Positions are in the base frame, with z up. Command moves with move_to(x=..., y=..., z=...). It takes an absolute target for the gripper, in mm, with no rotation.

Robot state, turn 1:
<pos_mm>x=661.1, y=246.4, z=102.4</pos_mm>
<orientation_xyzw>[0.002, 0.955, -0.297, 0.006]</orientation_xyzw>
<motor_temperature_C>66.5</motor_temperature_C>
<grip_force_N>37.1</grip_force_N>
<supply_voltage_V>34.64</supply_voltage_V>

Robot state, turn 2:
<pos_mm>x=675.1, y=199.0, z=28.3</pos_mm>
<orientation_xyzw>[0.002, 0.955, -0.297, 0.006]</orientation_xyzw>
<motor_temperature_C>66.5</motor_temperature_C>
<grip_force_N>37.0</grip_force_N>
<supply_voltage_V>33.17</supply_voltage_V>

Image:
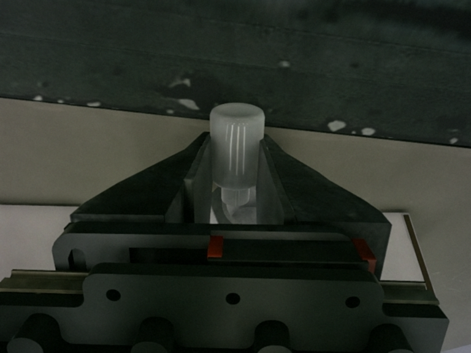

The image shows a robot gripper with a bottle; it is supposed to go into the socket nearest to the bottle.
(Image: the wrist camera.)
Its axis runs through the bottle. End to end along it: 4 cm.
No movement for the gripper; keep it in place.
move_to(x=675.1, y=199.0, z=28.3)
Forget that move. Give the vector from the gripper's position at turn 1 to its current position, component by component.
x=14.0, y=-47.4, z=-74.1
